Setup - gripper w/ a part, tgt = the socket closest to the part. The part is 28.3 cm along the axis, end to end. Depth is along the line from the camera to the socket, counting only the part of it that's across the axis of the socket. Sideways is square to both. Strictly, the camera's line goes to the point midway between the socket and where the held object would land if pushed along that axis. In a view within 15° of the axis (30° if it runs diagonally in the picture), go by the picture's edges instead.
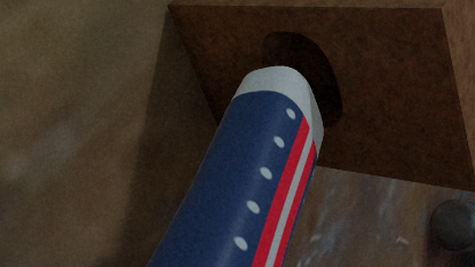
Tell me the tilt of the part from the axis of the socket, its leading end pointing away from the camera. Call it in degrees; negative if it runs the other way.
16
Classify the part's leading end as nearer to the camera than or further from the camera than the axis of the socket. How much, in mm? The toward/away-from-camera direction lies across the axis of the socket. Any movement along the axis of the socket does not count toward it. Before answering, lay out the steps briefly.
Leading end at (286, 102), socket at (301, 80)
Gap along the axis ≈ 12.8 mm
Pushed straight in, it lands at (309, 78)
Its miss has a component of 7.5 px nearer to the camera
Scale that way ≈ 2.14 px/mm
Offset = 7.5 / 2.14 = 3.5 mm
=> Nearer, 3.5 mm
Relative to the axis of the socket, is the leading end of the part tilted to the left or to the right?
Left
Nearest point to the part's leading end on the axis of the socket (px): (278, 104)
